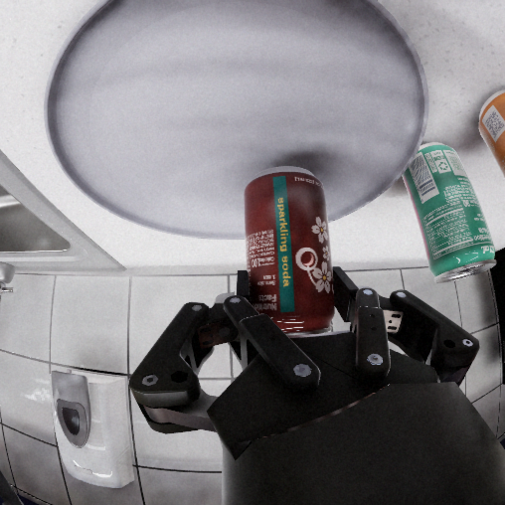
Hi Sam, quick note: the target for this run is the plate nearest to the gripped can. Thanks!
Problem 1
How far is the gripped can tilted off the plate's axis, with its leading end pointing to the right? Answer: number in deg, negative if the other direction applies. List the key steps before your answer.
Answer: Leading end at [283, 180]
50 mm back along its center line: [287, 248]
If it were straight, that would be at [290, 244]
The difference has a component of 2.1 px to the left
At about 1.51 px/mm, that's 2.1 / 1.51 = 1.4 mm
Its back end leans asin(1.4 / 50) = 2° that way, so its leading end points to the right
Answer: +2
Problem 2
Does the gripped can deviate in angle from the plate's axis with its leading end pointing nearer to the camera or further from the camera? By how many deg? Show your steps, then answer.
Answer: If it were straight, the gripped can would be seen about 55° from end-on
It's seen about 65° from end-on
Its back end leans 65 - 55 = 10° further from the camera, so its leading end points nearer to the camera
Answer: 10 deg nearer
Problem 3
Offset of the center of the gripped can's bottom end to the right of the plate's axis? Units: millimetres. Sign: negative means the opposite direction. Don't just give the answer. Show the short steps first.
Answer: Leading end at [283, 180], plate at [237, 165]
Gap along the axis ≈ 4.7 mm
Pushed straight in, it lands at [282, 175]
Its miss has a component of 43.8 px to the right
Scale that way ≈ 1.42 px/mm
Offset = 43.8 / 1.42 = 30.8 mm
Answer: +30.8
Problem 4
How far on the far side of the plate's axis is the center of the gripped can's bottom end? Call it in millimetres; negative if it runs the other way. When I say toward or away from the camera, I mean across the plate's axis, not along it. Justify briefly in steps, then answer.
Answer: Leading end at [283, 180], plate at [237, 165]
Gap along the axis ≈ 4.7 mm
Pushed straight in, it lands at [282, 175]
Its miss has a component of 13.8 px further from the camera
Scale that way ≈ 0.86 px/mm
Offset = 13.8 / 0.86 = 16.0 mm
Answer: +16.0
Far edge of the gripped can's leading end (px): [281, 193]
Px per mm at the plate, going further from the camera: 0.9
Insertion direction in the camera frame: [-0.05, -0.94, 0.33]
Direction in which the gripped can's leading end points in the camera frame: [-0.03, -0.99, 0.16]
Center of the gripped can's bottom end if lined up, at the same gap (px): [237, 170]
